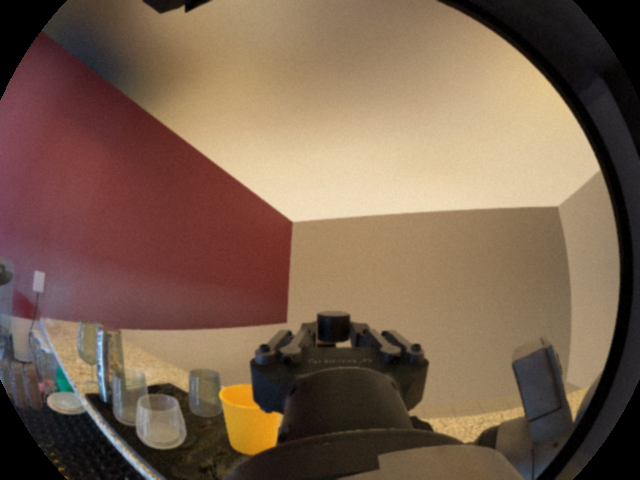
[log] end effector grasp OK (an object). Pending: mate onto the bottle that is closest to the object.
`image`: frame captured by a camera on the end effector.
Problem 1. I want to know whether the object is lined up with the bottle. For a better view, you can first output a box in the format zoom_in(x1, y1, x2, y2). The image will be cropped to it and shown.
zoom_in(290, 280, 390, 380)
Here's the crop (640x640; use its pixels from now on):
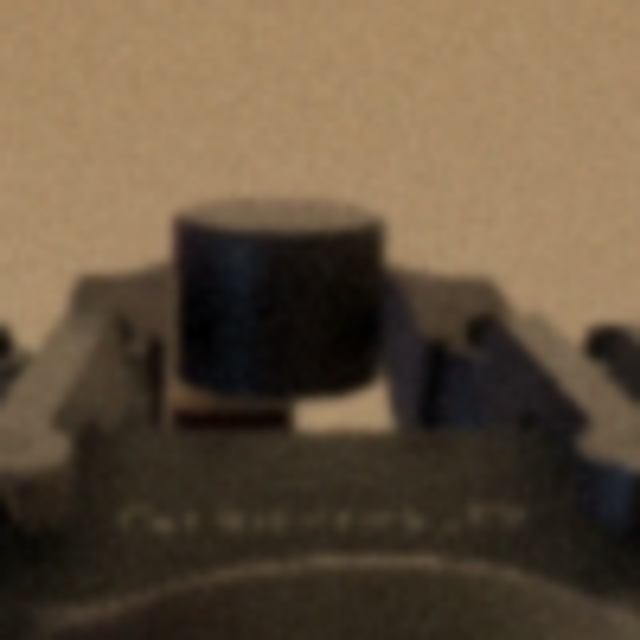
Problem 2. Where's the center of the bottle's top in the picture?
(205, 397)
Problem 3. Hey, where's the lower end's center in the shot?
(276, 371)
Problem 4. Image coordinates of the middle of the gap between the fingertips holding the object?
(276, 271)
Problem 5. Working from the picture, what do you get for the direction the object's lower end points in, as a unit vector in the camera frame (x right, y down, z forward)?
[-0.02, 0.99, -0.13]
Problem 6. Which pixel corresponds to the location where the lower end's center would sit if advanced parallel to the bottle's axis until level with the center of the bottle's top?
(274, 411)
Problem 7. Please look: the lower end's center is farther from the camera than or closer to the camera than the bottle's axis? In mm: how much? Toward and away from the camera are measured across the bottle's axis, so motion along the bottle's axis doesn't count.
Unclear from this view: somewhere between 27.0 mm closer and 1.0 mm closer. A closer look or another angle would help.
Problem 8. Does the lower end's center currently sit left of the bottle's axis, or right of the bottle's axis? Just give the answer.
Right
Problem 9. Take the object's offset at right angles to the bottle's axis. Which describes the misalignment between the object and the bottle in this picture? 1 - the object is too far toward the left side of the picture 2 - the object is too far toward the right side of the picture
2
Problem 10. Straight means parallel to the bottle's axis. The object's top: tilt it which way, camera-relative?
Away from the camera.
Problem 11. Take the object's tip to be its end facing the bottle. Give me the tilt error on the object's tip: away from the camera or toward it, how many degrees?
Away from the camera, 8°
